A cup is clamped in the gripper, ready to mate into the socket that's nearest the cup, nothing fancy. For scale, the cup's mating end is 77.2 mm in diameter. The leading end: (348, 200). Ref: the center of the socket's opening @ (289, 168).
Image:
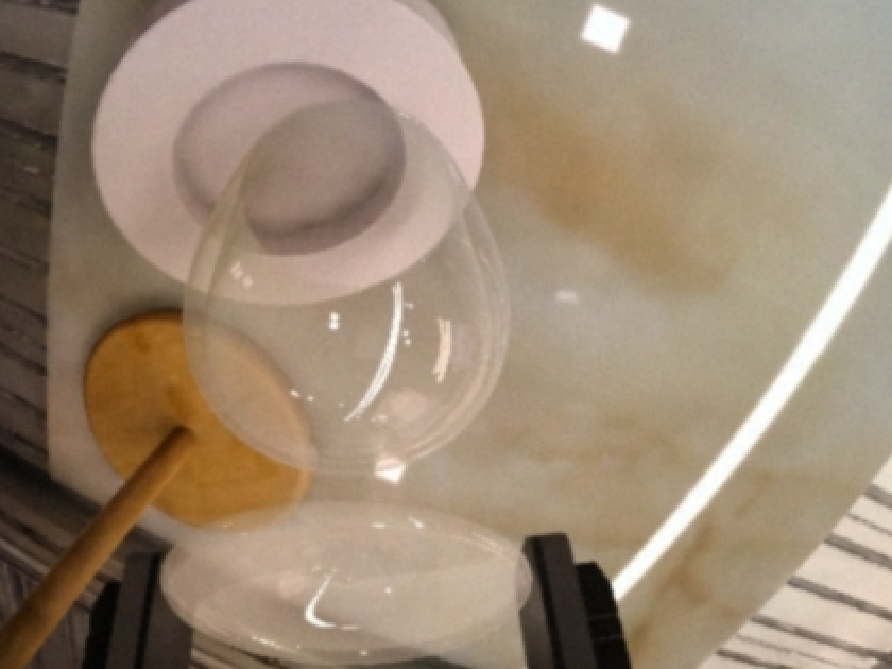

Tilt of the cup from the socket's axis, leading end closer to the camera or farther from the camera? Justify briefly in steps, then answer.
If it were straight, the cup would be seen about 37° from end-on
It's seen about 29° from end-on
Its tail end leans 37 - 29 = 8° closer to the camera, so its leading end points farther from the camera
Answer: farther
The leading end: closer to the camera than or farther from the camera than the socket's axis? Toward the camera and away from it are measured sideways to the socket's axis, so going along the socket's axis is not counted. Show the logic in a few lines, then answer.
Leading end at (348, 200), socket at (289, 168)
Gap along the axis ≈ 16.3 mm
Pushed straight in, it lands at (343, 173)
Its miss has a component of 10.4 px farther from the camera
Scale that way ≈ 2.33 px/mm
Offset = 10.4 / 2.33 = 4.5 mm
Answer: farther
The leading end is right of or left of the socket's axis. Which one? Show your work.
Leading end at (348, 200), socket at (289, 168)
Gap along the axis ≈ 16.3 mm
Pushed straight in, it lands at (343, 173)
Its miss has a component of 53.7 px right
Scale that way ≈ 2.86 px/mm
Offset = 53.7 / 2.86 = 18.8 mm
Answer: right
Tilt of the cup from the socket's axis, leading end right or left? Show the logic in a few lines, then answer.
Leading end at (348, 200)
50 mm back along its center line: (347, 292)
If it were straight, that would be at (366, 309)
The difference has a component of 18.0 px left
At about 3.68 px/mm, that's 18.0 / 3.68 = 4.9 mm
Its tail end leans asin(4.9 / 50) = 6° that way, so its leading end points right
Answer: right
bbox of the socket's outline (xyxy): [171, 62, 405, 256]
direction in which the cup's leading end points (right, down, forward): [-0.04, -0.69, 0.73]
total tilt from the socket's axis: 10°
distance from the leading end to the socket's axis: 19.3 mm
